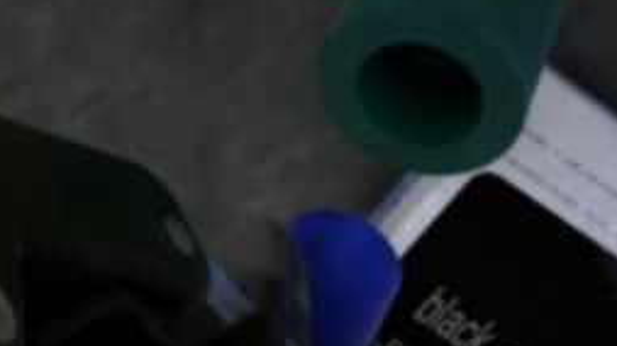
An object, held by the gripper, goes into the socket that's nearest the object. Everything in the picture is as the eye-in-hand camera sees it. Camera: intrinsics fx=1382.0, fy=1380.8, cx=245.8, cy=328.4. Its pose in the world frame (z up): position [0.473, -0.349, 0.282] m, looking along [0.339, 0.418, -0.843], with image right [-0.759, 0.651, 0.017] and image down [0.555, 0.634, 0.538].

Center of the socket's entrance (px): (418, 96)
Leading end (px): (340, 259)
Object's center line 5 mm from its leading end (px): (327, 283)
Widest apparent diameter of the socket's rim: 132 px
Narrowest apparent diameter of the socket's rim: 99 px
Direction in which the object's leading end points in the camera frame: [0.40, -0.66, 0.64]
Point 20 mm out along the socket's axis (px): (377, 194)
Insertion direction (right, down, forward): [0.34, -0.73, 0.59]
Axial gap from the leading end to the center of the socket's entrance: 25.1 mm
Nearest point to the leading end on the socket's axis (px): (365, 221)
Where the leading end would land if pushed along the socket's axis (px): (393, 135)
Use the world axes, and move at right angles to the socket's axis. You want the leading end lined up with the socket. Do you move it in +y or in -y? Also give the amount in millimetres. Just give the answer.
-y, 4.0 mm
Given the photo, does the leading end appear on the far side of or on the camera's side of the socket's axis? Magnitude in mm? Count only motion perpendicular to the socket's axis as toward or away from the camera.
Far side, 8.7 mm
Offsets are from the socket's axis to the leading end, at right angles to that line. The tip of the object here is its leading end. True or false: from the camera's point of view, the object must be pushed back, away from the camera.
False
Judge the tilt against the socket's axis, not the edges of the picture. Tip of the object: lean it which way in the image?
Left
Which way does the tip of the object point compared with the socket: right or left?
Right
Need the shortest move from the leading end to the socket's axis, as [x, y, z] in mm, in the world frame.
[-6.9, -4.0, 3.6]
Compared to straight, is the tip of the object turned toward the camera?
No
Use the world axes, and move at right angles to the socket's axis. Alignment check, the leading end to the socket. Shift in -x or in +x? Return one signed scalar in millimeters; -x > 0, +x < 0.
6.9
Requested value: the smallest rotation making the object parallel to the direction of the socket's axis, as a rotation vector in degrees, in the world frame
[-6, 1, 3]
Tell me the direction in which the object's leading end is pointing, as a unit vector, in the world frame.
[-0.45, 0.11, -0.89]
